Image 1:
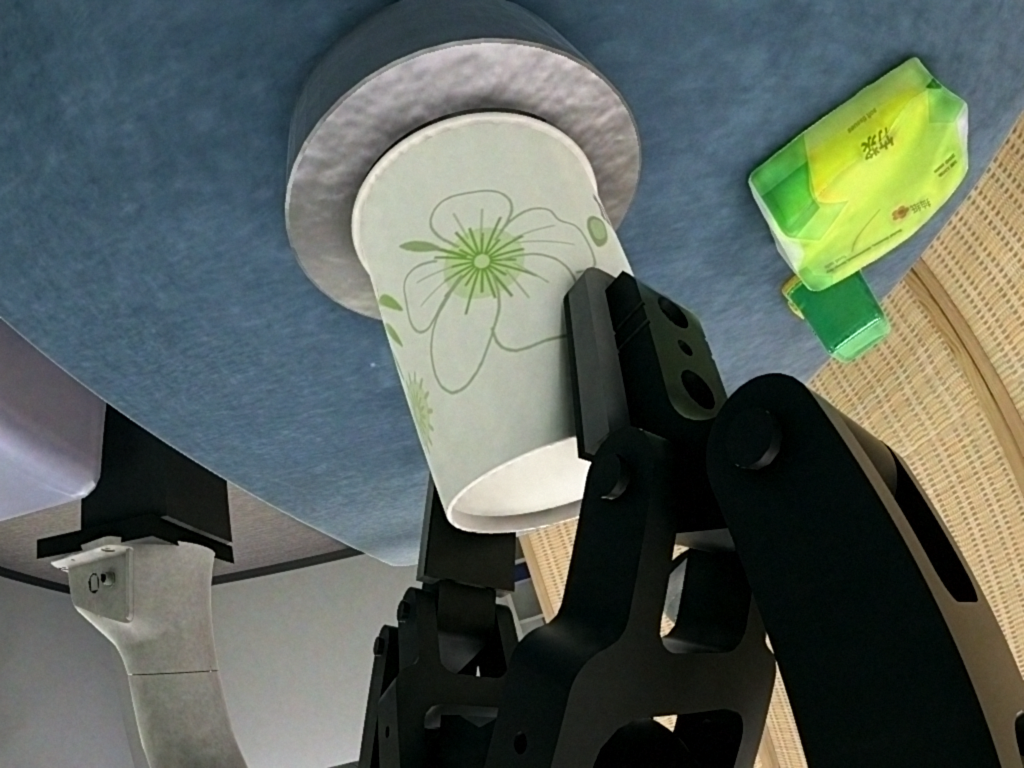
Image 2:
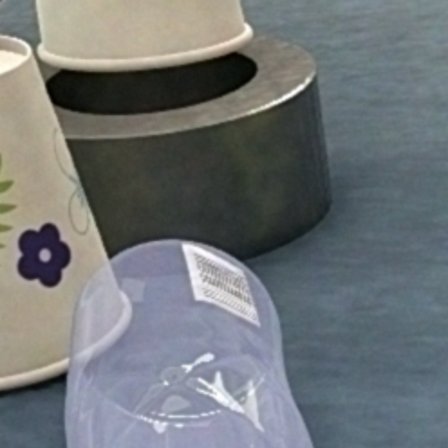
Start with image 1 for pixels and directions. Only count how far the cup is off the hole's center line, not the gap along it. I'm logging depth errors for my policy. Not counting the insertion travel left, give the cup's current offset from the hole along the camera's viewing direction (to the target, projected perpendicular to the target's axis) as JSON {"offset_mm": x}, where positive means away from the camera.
{"offset_mm": -4.0}
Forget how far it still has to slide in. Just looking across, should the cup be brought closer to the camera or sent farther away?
farther away
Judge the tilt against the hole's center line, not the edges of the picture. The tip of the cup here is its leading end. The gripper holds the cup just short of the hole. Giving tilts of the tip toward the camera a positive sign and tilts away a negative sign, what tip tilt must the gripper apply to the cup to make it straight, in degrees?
+4.0°
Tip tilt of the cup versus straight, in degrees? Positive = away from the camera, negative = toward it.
+4.0°
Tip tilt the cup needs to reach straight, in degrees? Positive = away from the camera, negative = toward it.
-4.0°
